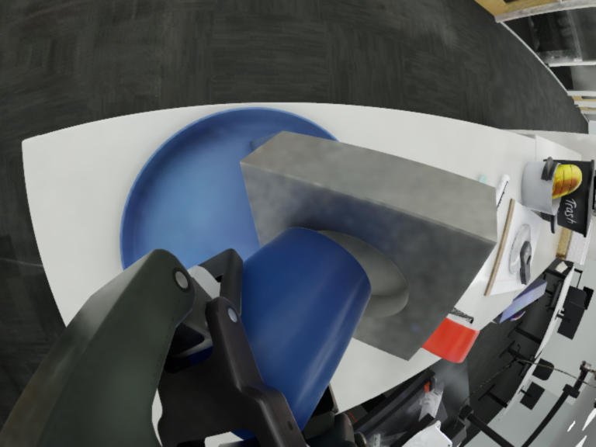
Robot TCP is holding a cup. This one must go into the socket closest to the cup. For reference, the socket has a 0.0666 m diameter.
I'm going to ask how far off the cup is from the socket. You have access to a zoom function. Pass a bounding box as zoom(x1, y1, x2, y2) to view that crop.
zoom(190, 70, 500, 380)
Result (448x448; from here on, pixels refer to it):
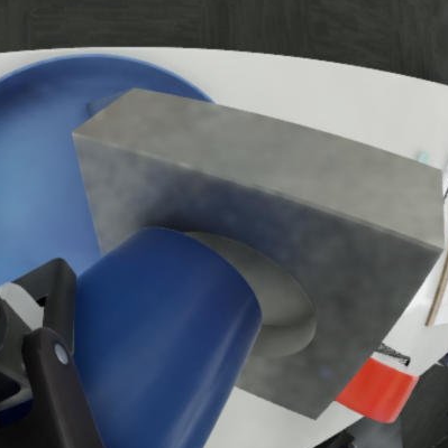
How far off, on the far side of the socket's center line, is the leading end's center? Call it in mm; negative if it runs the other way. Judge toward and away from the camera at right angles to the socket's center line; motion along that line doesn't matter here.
-1
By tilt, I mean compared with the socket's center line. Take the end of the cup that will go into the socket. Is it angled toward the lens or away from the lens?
Toward the lens
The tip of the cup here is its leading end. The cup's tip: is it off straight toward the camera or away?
Toward, by 3.3°.
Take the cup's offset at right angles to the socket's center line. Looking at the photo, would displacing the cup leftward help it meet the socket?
No
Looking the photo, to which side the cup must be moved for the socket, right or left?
Right
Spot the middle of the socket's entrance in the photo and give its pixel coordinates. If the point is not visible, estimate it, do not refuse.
(227, 303)
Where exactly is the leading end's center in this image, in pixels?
(191, 287)
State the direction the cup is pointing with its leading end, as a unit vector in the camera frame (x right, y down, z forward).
[0.58, -0.62, 0.53]
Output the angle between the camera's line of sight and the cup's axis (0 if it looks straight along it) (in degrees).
62.0
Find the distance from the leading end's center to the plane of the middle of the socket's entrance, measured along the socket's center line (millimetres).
3
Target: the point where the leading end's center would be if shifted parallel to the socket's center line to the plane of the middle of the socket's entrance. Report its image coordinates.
(195, 282)
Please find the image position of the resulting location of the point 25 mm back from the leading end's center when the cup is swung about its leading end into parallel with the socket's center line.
(155, 340)
